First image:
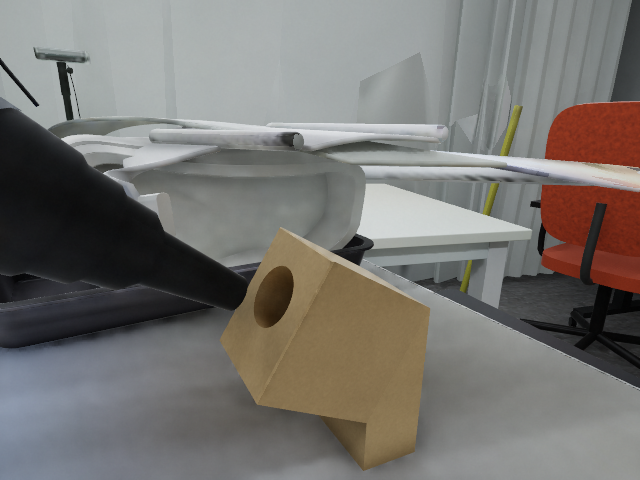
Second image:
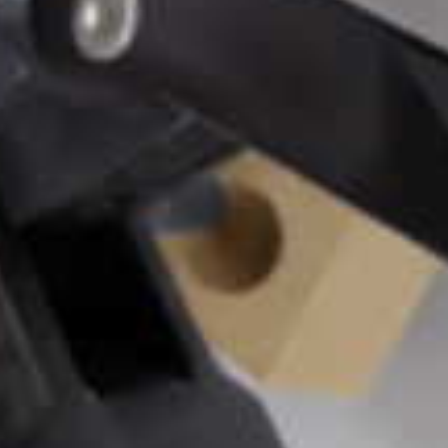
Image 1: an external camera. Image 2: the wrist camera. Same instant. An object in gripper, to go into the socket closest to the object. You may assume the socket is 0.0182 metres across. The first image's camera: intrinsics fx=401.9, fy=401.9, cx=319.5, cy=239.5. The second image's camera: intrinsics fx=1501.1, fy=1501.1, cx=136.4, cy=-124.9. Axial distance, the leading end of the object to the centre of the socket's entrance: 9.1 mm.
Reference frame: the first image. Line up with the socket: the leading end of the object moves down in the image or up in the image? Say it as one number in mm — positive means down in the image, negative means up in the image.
-2.8
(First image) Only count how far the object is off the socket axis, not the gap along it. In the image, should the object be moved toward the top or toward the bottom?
Top
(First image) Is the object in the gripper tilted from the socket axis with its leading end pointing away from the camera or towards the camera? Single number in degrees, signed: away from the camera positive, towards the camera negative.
4
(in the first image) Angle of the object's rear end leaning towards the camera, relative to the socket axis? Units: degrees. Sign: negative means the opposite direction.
4
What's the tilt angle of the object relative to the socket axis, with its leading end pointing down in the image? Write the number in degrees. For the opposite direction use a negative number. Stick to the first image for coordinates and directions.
3
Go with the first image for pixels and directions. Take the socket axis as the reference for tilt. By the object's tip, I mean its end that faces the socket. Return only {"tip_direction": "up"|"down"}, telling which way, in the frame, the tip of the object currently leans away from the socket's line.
{"tip_direction": "down"}
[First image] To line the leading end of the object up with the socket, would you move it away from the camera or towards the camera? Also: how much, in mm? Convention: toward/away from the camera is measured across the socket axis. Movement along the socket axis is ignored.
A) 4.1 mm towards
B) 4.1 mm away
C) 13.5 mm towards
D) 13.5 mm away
A
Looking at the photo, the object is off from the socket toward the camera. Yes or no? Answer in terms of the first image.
No
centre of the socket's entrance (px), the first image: (272, 296)
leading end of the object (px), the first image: (235, 293)
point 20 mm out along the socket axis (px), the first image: (210, 272)
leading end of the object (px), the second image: (199, 202)
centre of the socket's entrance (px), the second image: (232, 238)
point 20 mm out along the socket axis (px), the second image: (174, 222)
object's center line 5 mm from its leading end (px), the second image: (185, 200)
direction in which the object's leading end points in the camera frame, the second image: [0.47, 0.25, 0.85]
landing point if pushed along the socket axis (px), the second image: (224, 209)
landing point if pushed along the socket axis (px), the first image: (262, 302)
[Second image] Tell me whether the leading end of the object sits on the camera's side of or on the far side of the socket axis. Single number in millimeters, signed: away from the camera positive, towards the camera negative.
2.7
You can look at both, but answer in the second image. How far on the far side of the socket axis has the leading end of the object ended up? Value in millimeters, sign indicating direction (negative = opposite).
2.7
